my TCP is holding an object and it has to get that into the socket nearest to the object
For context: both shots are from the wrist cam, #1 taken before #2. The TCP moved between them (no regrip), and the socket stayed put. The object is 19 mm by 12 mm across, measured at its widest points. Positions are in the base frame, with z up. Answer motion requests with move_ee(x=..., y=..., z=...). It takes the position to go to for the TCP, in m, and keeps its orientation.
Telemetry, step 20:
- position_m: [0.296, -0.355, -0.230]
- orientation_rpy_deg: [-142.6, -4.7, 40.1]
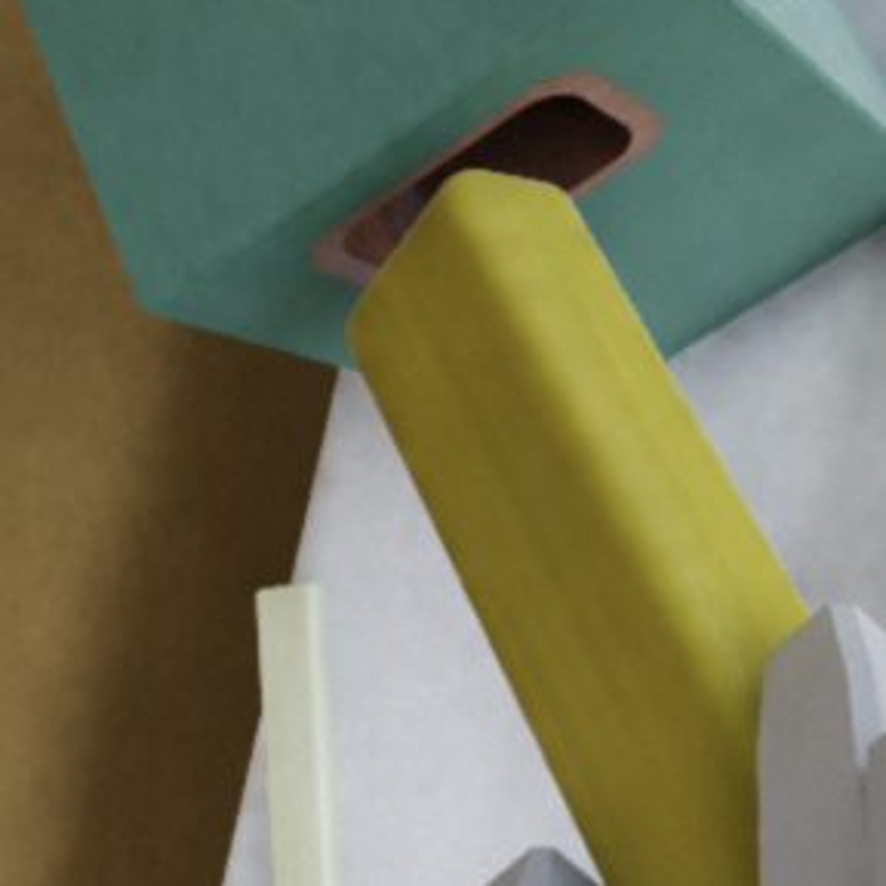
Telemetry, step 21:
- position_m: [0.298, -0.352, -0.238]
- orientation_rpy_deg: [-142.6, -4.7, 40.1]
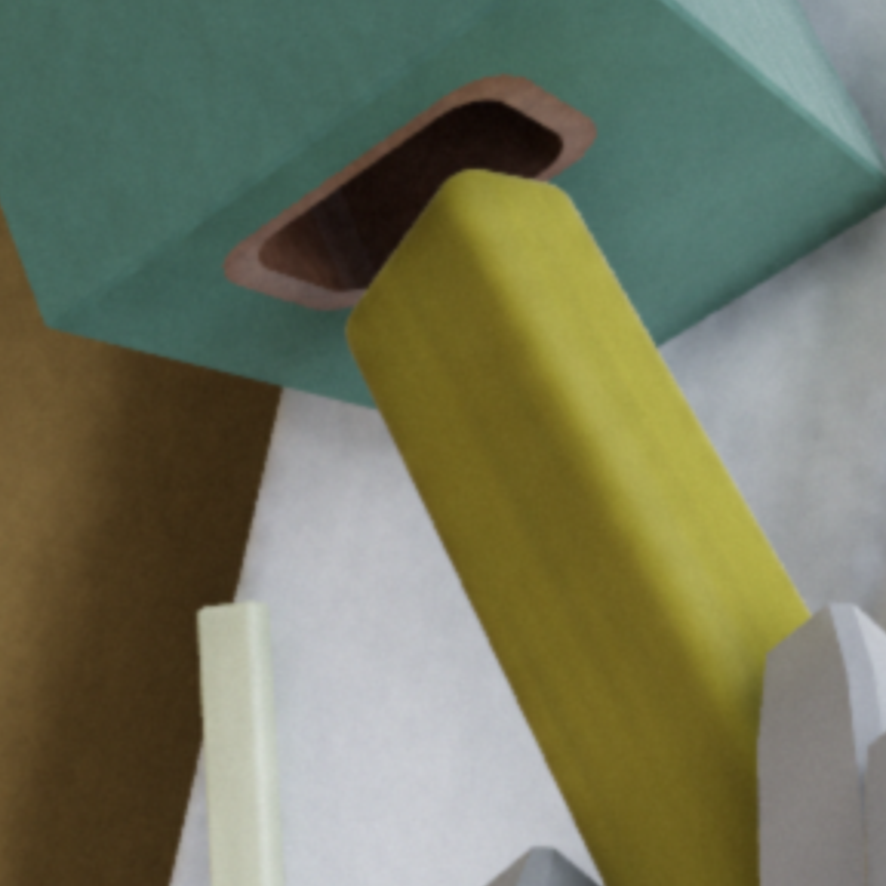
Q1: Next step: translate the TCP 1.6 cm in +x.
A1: move_ee(x=0.314, y=-0.352, z=-0.238)
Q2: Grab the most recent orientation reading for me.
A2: [-142.6, -4.7, 40.1]
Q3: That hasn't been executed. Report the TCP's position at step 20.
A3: [0.296, -0.355, -0.230]
